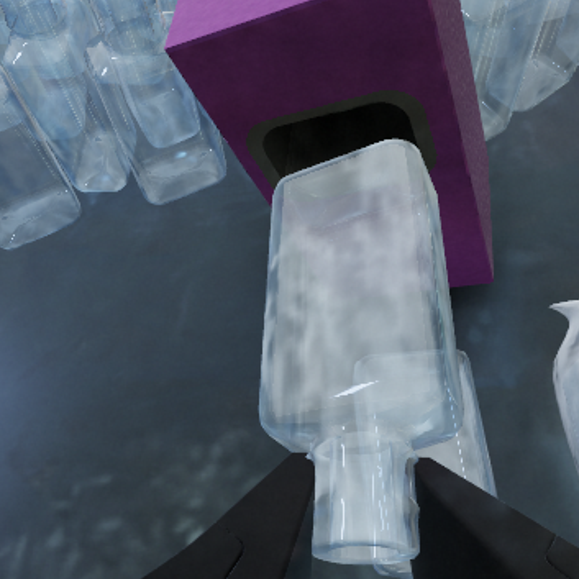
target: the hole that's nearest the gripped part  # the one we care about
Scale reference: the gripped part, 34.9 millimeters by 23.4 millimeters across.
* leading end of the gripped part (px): (353,188)
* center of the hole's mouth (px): (341,152)
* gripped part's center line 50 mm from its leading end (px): (358,382)
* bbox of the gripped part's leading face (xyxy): [275, 135, 433, 232]
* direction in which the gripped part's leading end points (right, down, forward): [0.03, -0.86, 0.51]
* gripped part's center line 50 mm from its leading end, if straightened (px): (337,391)
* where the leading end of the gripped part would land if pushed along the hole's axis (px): (357,144)
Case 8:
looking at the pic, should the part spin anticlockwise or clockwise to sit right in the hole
clockwise
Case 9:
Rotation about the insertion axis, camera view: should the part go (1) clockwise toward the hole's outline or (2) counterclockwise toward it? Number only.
1
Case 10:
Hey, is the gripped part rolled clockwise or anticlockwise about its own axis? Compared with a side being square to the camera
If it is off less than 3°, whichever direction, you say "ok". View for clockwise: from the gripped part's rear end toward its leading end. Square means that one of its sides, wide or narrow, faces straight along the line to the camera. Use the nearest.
anticlockwise
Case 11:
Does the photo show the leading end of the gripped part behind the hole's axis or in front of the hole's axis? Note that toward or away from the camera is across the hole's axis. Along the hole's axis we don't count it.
in front
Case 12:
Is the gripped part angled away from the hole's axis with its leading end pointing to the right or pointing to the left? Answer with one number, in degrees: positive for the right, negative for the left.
-4
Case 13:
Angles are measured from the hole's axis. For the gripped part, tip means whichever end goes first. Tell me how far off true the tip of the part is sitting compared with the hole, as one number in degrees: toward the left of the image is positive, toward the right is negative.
4°
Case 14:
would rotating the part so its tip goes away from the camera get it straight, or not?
no
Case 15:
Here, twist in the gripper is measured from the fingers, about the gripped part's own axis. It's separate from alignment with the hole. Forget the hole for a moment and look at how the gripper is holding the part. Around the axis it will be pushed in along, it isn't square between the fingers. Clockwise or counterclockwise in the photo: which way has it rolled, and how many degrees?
counterclockwise, 27 degrees
